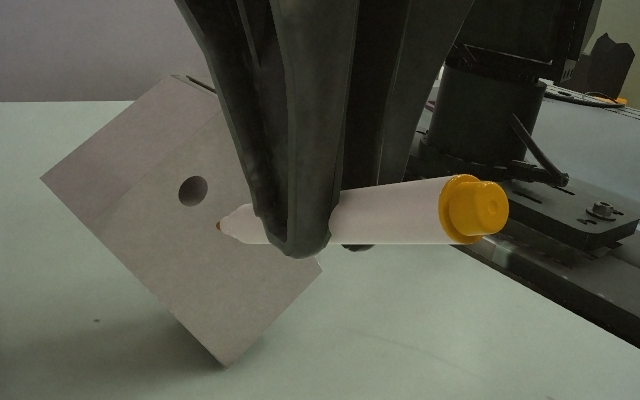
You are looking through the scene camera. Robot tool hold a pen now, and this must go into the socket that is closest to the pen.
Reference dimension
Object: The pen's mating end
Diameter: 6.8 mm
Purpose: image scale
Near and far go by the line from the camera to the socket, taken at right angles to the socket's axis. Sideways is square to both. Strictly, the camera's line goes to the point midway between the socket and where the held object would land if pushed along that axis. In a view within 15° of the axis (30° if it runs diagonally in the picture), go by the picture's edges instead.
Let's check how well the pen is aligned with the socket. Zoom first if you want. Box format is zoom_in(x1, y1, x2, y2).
zoom_in(130, 160, 290, 320)
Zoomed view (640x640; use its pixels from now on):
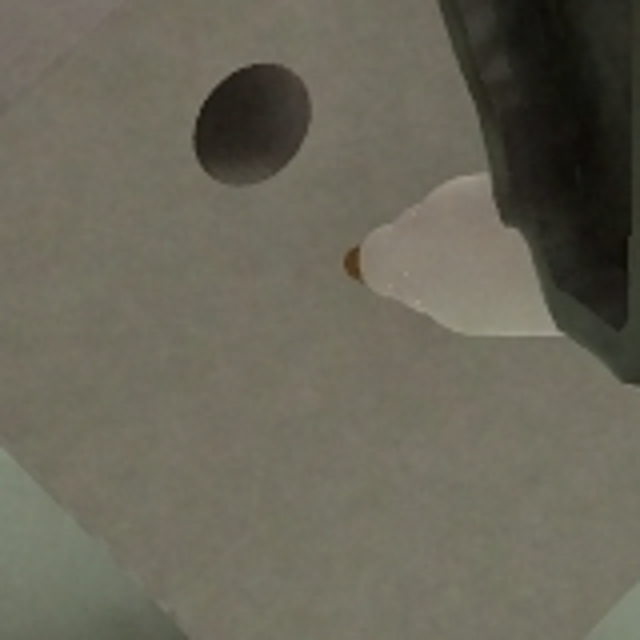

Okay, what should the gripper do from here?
Swing the pen's rear end 15° toward the bottom of the picture and 25° further from the camera, pivoting on its leading end. Shift the pen 3.1 mm toward the top of the picture. Then push it straight in.

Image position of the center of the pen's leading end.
[357, 263]

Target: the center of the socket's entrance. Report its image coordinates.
[253, 125]

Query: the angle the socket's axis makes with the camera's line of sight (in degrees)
39°

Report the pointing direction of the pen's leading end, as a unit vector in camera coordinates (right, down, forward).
[-0.53, 0.06, 0.85]

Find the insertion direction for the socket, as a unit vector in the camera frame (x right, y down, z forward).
[-0.65, -0.38, 0.65]

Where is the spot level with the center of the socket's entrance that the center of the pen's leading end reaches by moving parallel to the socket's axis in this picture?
[221, 160]
